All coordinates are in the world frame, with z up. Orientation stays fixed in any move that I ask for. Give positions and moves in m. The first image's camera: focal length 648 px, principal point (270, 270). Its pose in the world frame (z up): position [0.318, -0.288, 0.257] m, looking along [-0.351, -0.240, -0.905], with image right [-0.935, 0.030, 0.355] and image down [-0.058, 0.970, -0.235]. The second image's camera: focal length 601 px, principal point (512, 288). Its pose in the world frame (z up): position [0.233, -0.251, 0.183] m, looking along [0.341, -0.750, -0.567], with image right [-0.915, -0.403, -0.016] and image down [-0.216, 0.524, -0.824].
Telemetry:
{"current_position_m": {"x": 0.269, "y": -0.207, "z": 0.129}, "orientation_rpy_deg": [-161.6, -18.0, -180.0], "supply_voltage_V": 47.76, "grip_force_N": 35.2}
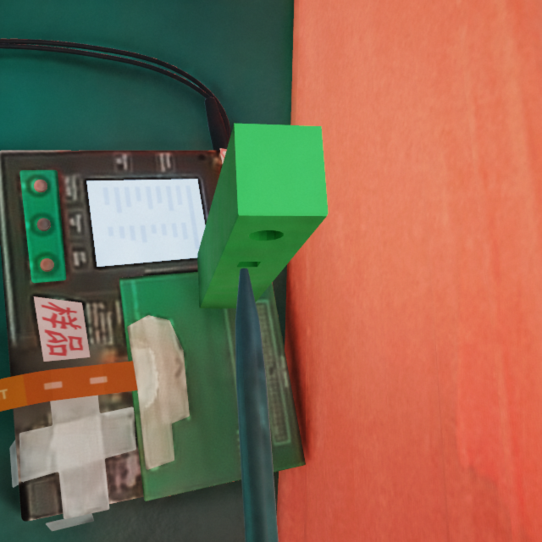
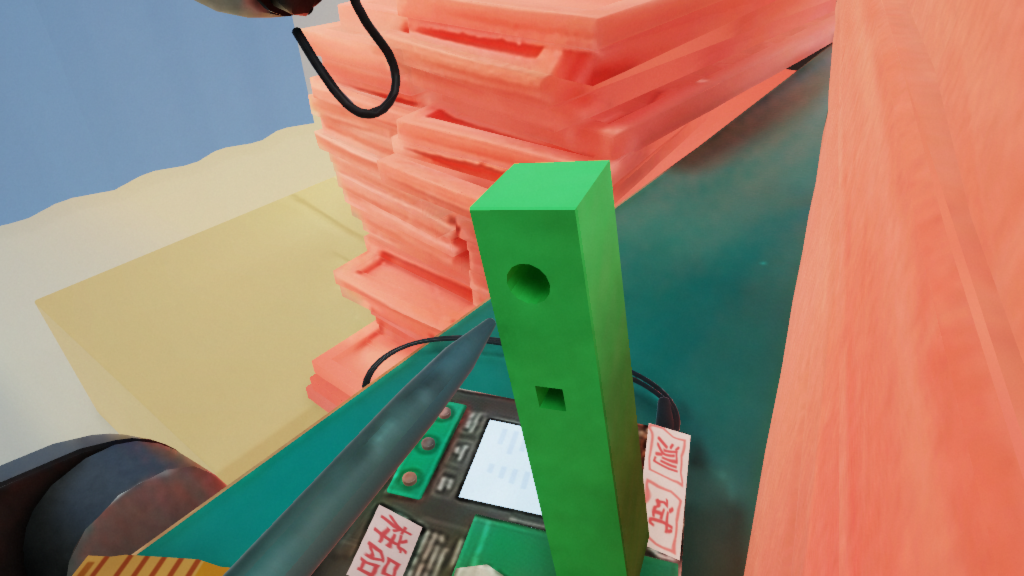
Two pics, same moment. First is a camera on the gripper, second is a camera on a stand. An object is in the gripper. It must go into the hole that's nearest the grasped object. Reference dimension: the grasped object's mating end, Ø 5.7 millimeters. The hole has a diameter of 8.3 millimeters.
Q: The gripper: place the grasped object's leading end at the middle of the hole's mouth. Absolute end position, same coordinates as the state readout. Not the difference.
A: {"x": 0.265, "y": -0.214, "z": 0.134}

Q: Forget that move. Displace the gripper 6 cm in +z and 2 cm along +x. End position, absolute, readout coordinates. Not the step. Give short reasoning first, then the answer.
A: Now at {"x": 0.269, "y": -0.207, "z": 0.129}
Move by {"x": 0.020, "y": 0.000, "z": 0.060}
x: 0.269 + 0.020 = 0.289
y: -0.207 + 0.000 = -0.207
z: 0.129 + 0.060 = 0.189
So: {"x": 0.289, "y": -0.207, "z": 0.189}

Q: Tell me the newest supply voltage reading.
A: 47.76 V
